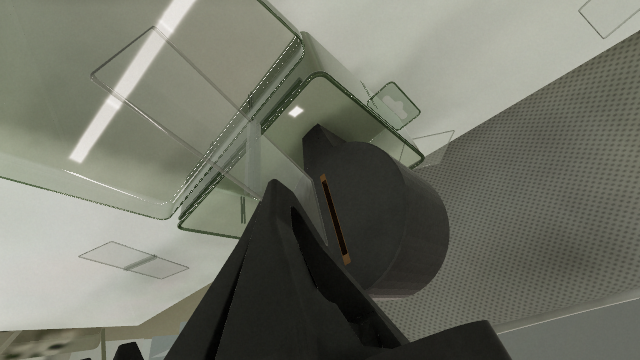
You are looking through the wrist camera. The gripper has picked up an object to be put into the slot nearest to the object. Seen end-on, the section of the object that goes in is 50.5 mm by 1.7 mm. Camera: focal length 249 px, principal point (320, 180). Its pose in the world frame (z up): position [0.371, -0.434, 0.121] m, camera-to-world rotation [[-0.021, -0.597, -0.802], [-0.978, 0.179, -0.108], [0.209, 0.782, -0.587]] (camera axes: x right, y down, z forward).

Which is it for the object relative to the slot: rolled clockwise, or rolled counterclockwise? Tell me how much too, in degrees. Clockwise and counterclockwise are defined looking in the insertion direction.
counterclockwise, 4 degrees
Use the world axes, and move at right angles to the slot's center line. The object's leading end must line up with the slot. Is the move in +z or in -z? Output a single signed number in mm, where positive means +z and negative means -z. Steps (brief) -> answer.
Move down in the image ≈ -0.1 mm, along [-0.47, 0.48, 0.74]
Move away from the camera ≈ -0.2 mm, along [-0.52, 0.53, -0.67]
z: -0.1 × 0.74 + -0.2 × -0.67 = 0.1 mm
So: +0.1
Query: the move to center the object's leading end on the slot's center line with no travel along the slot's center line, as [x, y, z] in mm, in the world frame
[0.2, -0.2, 0.1]
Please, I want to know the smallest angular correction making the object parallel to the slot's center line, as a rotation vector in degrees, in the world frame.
[6, -6, 14]
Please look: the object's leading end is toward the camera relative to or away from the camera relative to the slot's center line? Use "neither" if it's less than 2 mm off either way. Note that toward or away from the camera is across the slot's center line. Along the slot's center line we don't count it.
neither
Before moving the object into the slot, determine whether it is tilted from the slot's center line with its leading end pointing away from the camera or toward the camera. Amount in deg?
away, 4 degrees
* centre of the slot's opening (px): (333, 213)
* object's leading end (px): (318, 209)
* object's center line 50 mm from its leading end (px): (259, 158)
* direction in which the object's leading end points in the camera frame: [0.54, 0.54, 0.65]
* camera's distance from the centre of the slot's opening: 15.5 cm
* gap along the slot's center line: 12.5 mm
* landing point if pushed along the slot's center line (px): (333, 214)
